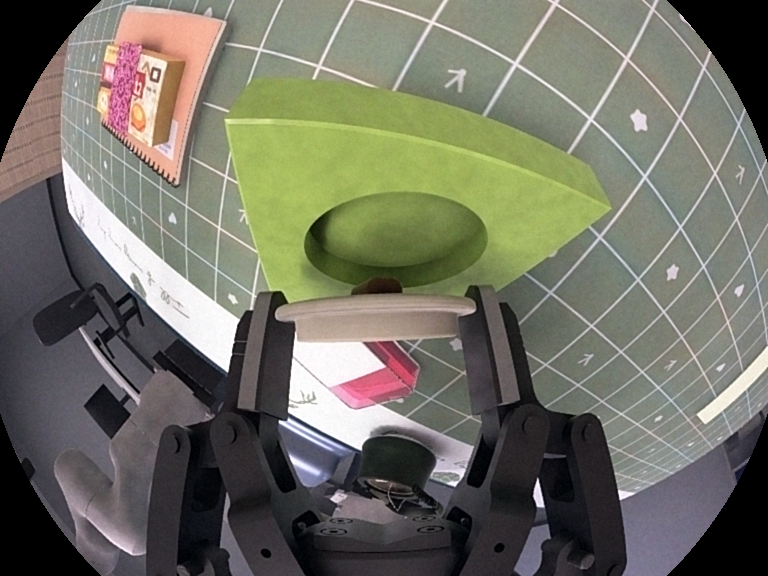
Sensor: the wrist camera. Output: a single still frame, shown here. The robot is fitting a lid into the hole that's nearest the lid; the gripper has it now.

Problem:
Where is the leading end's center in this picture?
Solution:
(374, 282)
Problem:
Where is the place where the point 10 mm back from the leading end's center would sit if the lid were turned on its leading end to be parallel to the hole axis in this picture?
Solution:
(375, 312)
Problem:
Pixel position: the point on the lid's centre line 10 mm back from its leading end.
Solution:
(375, 314)
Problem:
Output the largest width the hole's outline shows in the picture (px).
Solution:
184
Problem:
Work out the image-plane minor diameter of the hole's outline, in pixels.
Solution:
96
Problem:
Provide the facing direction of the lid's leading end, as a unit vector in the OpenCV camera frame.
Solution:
[-0.04, -0.98, 0.18]
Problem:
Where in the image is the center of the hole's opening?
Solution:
(396, 253)
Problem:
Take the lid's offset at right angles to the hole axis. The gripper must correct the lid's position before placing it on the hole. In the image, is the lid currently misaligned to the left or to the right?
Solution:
To the left
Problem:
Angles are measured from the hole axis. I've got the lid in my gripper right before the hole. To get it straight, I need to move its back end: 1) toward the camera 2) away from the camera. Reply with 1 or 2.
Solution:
1
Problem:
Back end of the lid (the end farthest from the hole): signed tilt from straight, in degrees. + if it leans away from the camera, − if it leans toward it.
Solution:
12°
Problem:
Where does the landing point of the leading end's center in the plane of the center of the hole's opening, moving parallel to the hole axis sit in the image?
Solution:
(374, 249)
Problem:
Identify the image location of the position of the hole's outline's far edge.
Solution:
(395, 288)
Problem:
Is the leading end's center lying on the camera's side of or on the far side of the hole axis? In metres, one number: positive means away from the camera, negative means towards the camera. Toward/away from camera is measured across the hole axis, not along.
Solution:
-0.003
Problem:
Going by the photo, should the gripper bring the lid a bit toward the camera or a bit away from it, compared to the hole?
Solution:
A bit away from the camera, 3 mm.
